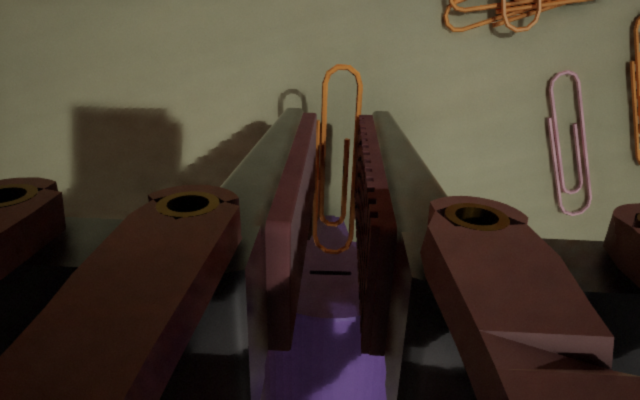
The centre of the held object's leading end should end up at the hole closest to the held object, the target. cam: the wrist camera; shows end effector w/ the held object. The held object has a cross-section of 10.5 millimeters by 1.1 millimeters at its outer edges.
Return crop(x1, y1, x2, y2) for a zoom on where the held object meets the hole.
crop(210, 90, 450, 330)
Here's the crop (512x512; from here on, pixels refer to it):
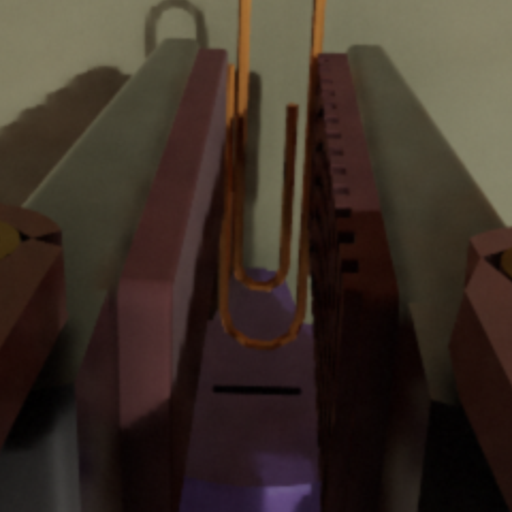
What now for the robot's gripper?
Turn the held object 6.3° counterclockwise, as seen from its tail end. Then slide it straight in.
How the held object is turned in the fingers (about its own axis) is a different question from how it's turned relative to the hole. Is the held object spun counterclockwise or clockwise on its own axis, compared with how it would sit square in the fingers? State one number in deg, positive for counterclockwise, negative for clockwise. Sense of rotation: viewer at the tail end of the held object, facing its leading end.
-5.0
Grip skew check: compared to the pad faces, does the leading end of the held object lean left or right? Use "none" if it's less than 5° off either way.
none
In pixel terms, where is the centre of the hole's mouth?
(256, 390)
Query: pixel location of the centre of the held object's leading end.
(260, 349)
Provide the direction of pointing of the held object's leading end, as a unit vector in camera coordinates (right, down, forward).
[-0.03, 0.91, 0.41]
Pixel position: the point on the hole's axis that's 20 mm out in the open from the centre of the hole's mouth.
(261, 239)
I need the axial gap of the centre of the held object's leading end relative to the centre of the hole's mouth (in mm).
5.6 mm
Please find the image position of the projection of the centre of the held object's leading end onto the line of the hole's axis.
(257, 349)
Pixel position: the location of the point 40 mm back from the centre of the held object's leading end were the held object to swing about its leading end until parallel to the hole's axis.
(270, 13)
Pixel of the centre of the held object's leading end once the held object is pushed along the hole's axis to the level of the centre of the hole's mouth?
(258, 389)
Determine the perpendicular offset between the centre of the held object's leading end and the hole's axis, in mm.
0.3 mm
